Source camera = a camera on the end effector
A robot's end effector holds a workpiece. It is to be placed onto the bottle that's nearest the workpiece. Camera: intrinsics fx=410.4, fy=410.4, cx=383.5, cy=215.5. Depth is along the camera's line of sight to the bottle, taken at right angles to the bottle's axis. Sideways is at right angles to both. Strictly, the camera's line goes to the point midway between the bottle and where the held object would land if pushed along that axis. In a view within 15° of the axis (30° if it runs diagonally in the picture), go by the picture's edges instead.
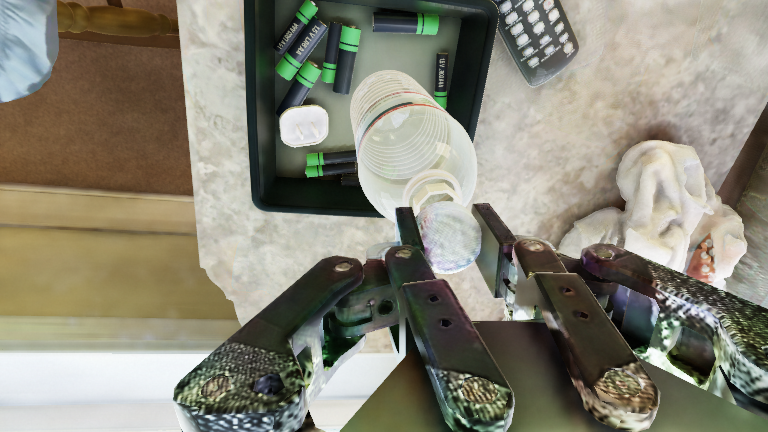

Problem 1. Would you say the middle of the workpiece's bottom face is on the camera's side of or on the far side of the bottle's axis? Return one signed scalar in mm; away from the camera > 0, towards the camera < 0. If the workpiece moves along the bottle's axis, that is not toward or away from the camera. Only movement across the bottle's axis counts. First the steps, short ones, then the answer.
Leading end at [443, 233], bottle at [439, 211]
Gap along the axis ≈ 20.0 mm
Pushed straight on, it lands at [432, 209]
Its miss has a component of 4.3 px towards the camera
Scale that way ≈ 1.95 px/mm
Offset = 4.3 / 1.95 = 2.2 mm
Answer: -2.2

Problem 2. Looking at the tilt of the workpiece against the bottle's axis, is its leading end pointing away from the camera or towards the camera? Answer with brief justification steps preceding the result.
Leading end at [443, 233]
10 mm back along its center line: [448, 243]
If it were straight, that would be at [449, 246]
The difference has a component of 3.6 px towards the camera
At about 2.18 px/mm, that's 3.6 / 2.18 = 1.7 mm
Its rear end leans asin(1.7 / 10) = 10° that way, so its leading end points away from the camera
Answer: Away

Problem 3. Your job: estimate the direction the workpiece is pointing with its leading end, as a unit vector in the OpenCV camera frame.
[-0.06, -0.33, 0.94]

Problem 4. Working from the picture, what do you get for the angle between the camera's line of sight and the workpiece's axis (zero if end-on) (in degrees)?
25

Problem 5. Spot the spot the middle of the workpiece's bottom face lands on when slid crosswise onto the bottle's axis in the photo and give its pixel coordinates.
[450, 234]

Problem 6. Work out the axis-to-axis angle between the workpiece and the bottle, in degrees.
10
